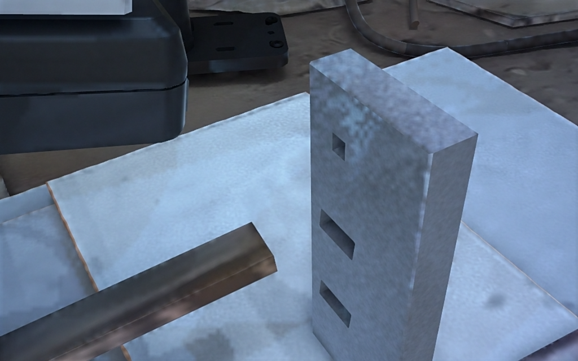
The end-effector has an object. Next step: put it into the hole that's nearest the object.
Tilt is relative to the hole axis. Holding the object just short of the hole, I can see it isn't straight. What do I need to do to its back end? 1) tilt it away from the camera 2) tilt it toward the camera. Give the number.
2
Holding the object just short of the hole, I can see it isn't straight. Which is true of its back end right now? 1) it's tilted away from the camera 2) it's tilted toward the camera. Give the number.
1
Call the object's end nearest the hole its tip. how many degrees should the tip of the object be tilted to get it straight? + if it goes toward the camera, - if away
-12.9°
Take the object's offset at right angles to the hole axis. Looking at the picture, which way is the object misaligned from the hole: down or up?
Up
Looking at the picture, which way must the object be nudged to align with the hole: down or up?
Down
